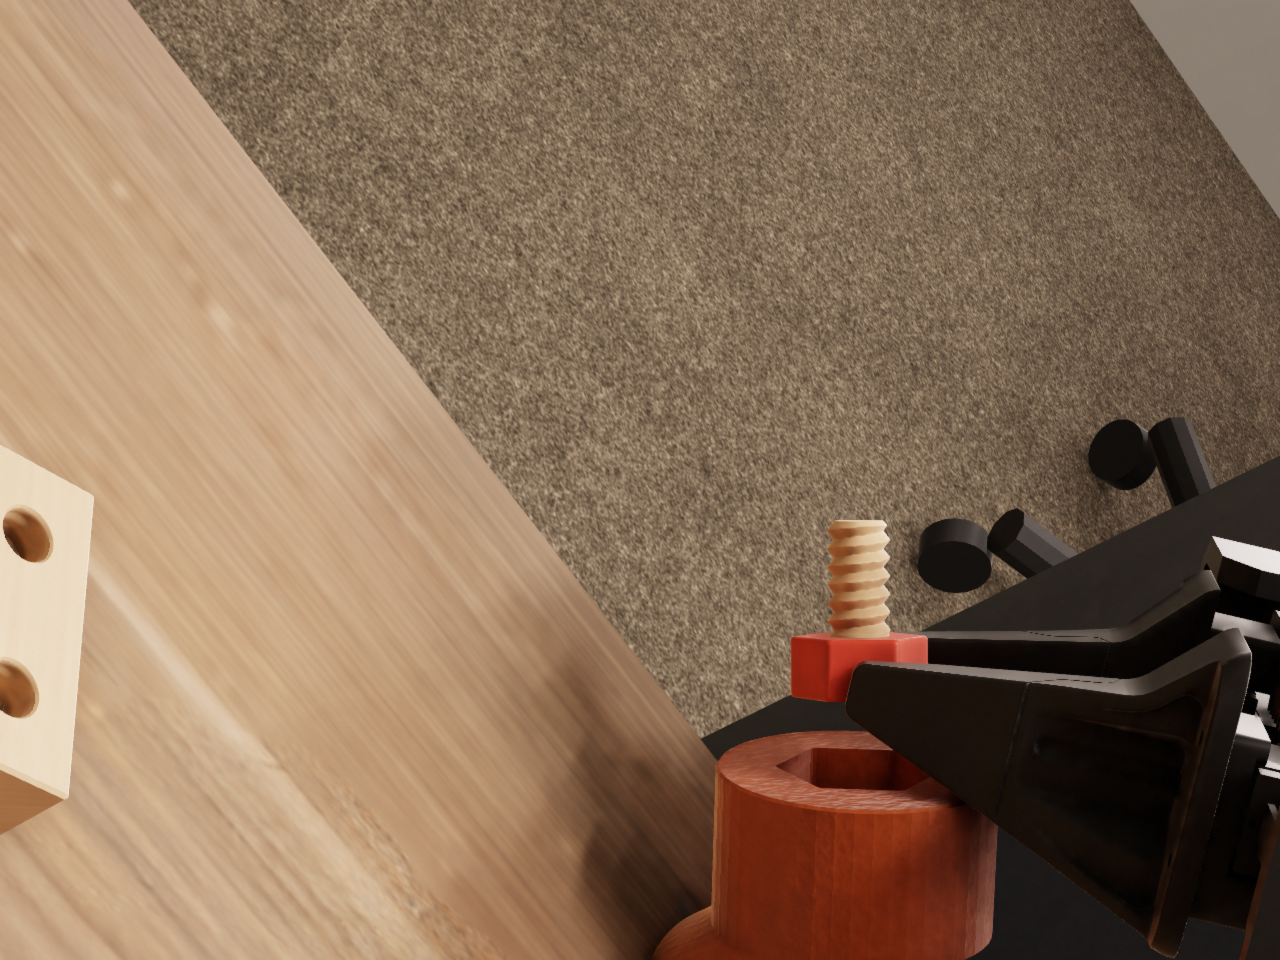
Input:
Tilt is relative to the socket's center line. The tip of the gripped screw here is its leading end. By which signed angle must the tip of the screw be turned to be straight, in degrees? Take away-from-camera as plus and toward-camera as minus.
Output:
+10°
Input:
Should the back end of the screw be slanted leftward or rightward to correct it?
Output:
It should be slanted rightward.
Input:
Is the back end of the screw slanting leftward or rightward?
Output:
It slants leftward.
